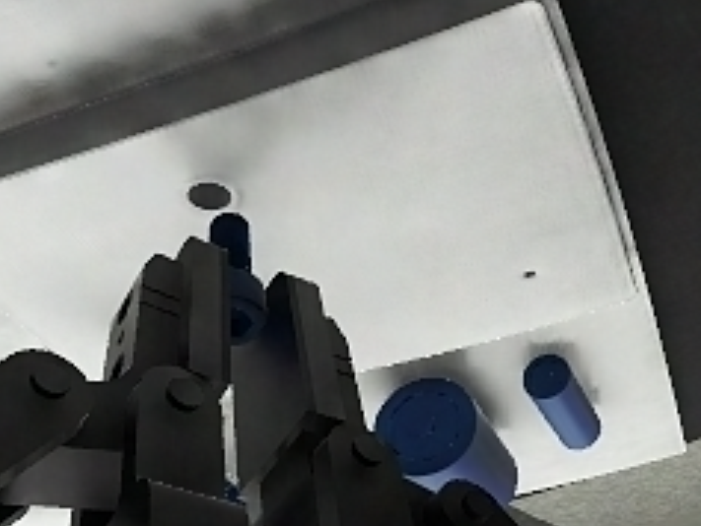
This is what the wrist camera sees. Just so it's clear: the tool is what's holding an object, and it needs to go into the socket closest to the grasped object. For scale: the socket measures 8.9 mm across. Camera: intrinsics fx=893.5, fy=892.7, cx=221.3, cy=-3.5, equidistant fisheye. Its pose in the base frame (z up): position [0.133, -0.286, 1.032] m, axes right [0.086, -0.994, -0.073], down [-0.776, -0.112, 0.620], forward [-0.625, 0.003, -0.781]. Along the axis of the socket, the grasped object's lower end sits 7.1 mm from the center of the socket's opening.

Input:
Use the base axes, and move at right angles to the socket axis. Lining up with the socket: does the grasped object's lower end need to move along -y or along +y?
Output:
+y
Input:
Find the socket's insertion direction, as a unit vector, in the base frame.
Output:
[0.00, 0.00, -1.00]
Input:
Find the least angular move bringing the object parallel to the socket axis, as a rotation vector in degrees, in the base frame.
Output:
[-3, -16, 0]
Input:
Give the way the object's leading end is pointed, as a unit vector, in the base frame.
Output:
[-0.28, 0.05, -0.96]
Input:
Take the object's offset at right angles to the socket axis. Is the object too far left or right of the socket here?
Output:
right
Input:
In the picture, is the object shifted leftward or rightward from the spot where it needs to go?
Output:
It's shifted rightward.
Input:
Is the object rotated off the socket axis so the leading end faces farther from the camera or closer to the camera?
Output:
farther
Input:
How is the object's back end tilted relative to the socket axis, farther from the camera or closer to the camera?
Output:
closer
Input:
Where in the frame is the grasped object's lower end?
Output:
[229, 226]
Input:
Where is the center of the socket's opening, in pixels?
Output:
[209, 196]
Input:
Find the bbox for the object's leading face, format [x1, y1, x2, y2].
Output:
[208, 210, 249, 242]
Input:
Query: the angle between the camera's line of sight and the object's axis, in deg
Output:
38
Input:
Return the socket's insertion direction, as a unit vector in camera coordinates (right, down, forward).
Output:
[0.07, -0.62, 0.78]
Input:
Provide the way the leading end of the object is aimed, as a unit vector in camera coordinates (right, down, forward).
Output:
[0.00, -0.39, 0.92]
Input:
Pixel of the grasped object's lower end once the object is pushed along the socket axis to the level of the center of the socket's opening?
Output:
[231, 199]
